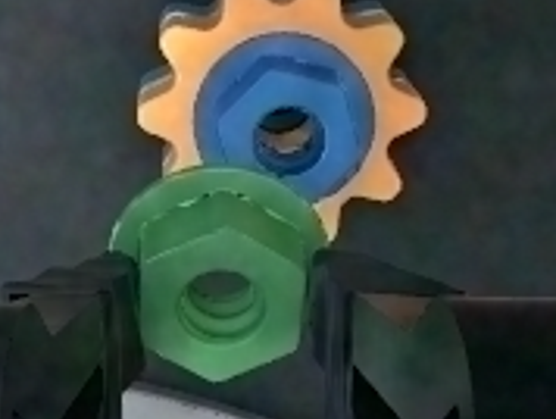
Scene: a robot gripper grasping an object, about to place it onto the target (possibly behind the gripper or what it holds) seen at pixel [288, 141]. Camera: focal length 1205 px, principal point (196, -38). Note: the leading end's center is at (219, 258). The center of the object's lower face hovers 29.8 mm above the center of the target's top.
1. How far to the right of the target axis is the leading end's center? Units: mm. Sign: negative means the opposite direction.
-15

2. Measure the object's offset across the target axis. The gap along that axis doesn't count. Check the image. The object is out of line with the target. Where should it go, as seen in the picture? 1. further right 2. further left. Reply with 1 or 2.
1

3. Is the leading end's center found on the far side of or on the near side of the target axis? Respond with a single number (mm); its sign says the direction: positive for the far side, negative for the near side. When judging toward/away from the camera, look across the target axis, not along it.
6

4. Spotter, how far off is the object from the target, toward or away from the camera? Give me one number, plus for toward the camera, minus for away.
-6 mm

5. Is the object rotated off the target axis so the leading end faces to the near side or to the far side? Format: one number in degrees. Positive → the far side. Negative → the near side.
-10

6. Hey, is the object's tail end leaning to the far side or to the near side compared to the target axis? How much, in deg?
10° to the far side
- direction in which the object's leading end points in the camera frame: [-0.01, -0.35, 0.94]
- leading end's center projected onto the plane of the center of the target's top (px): (213, 188)
